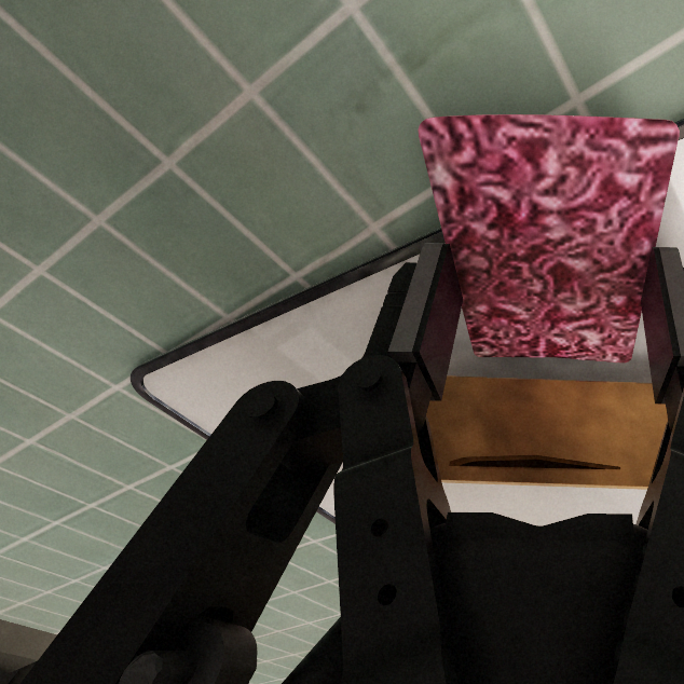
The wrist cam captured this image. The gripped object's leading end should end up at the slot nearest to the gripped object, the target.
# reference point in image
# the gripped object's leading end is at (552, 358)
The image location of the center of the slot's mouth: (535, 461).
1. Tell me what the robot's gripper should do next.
Tilt the gripped object's rear end 18.3° down in the image, pivoting on its leading end. Shift the gripped object 5.5 mm left and 34.6 mm down in the image. Then guide it straight in.
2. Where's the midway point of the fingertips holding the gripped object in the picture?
(551, 276)
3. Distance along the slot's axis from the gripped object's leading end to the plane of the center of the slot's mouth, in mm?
Can't tell exactly when looking along the axis: probably 0 to 16 mm. A look from the side would help.
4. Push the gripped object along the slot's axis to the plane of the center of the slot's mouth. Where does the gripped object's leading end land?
(553, 363)
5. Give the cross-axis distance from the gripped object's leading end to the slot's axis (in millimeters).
35.0
